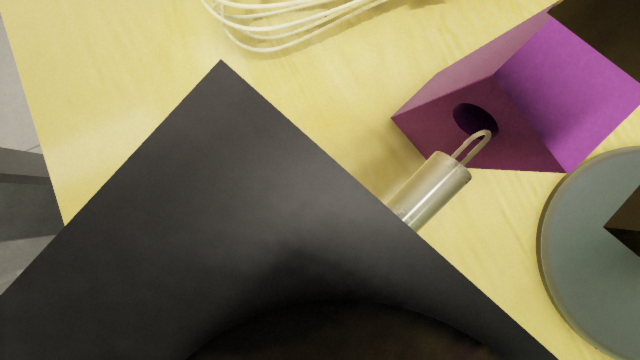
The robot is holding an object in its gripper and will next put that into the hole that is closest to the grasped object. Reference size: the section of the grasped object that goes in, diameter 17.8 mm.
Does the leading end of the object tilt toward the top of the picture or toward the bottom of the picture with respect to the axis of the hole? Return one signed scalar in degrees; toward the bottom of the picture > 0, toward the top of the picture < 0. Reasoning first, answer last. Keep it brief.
Leading end at (487, 130)
30 mm back along its center line: (433, 184)
If it were straight, that would be at (434, 181)
The difference has a component of 2.5 px toward the bottom of the picture
At about 2.55 px/mm, that's 2.5 / 2.55 = 1.0 mm
Its tail end leans asin(1.0 / 30) = 2° that way, so its leading end points toward the top of the picture
=> -2

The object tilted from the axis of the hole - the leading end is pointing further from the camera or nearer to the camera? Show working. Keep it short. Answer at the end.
Leading end at (487, 130)
30 mm back along its center line: (433, 184)
If it were straight, that would be at (434, 181)
The difference has a component of 4.4 px further from the camera
At about 0.8 px/mm, that's 4.4 / 0.8 = 5.5 mm
Its tail end leans asin(5.5 / 30) = 11° that way, so its leading end points nearer to the camera
=> Nearer

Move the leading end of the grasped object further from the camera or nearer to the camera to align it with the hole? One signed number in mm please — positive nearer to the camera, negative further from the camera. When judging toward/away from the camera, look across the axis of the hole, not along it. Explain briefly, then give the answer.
Leading end at (487, 130), hole at (474, 122)
Gap along the axis ≈ 1.6 mm
Pushed straight in, it lands at (489, 127)
Its miss has a component of 5.1 px nearer to the camera
Scale that way ≈ 1.48 px/mm
Offset = 5.1 / 1.48 = 3.4 mm
=> -3.4

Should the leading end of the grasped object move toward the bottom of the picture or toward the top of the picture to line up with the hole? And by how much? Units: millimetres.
Up, 5.9 mm
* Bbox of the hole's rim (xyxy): [452, 103, 498, 140]
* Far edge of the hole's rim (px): (464, 132)
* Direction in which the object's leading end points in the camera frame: [0.66, -0.74, -0.14]
